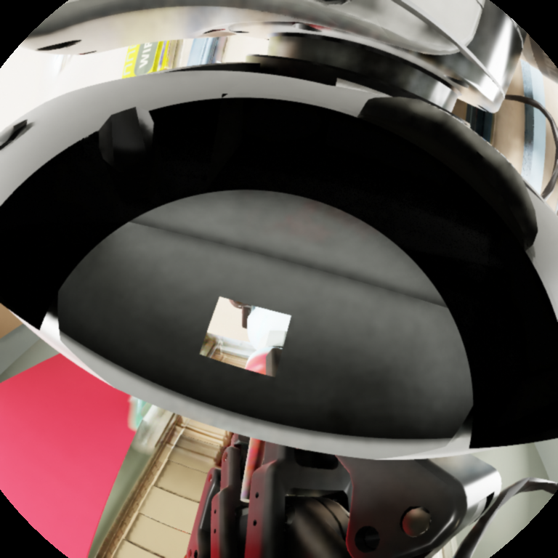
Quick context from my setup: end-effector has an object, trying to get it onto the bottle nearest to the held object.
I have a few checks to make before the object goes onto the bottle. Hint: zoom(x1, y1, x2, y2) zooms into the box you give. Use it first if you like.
zoom(170, 270, 400, 500)
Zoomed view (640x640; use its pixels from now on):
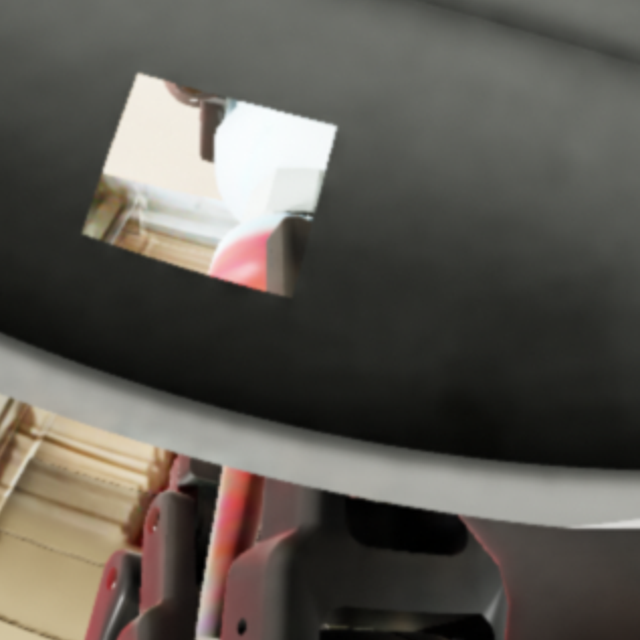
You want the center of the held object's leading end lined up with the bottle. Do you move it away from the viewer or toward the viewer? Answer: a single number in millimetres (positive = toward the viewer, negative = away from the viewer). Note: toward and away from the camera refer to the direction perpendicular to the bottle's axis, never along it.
-2.0
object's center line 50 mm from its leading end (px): (248, 468)
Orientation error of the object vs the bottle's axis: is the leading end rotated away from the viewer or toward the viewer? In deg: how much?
away, 7 degrees
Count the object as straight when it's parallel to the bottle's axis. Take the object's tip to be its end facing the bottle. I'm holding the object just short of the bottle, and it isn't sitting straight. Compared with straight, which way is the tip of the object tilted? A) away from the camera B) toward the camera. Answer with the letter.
A
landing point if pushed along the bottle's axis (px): (291, 244)
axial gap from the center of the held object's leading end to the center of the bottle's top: 8.8 mm
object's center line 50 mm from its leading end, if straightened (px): (235, 484)
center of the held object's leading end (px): (284, 273)
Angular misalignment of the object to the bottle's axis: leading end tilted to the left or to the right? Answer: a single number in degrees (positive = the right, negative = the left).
-2
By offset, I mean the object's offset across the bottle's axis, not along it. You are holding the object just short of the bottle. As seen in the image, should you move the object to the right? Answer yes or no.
Yes
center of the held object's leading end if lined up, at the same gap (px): (287, 280)
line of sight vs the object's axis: 39 degrees
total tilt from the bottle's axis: 8 degrees
